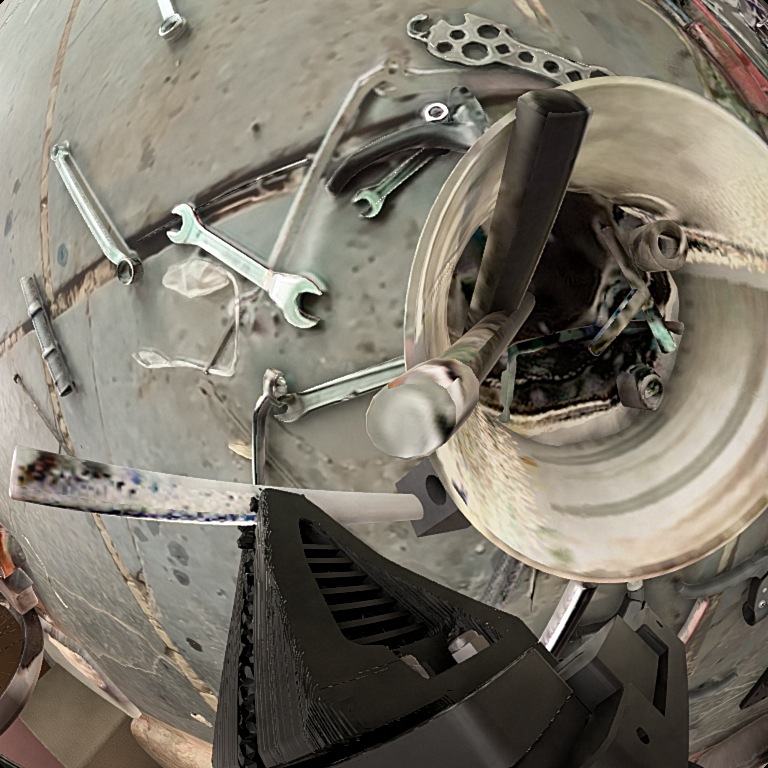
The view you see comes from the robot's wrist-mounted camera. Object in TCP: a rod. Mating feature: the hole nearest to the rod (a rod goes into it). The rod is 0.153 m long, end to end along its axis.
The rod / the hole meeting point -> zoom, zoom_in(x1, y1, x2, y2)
zoom_in(320, 420, 490, 590)
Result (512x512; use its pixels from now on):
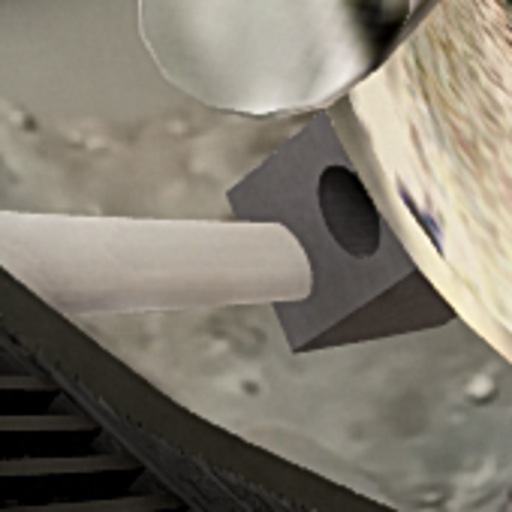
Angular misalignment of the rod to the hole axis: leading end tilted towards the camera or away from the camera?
Away
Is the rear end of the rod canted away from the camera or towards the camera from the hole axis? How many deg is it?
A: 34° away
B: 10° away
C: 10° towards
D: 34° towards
C
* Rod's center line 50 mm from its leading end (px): (62, 263)
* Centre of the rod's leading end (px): (290, 260)
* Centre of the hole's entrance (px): (348, 211)
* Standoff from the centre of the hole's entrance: 14 mm
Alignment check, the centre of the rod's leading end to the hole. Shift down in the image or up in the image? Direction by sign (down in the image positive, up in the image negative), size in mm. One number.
-7
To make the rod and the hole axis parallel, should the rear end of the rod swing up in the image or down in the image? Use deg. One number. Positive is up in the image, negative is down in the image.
-2
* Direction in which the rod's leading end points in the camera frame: [0.60, 0.25, 0.76]
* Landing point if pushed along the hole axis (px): (347, 255)
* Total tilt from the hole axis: 10°
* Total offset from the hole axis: 7 mm
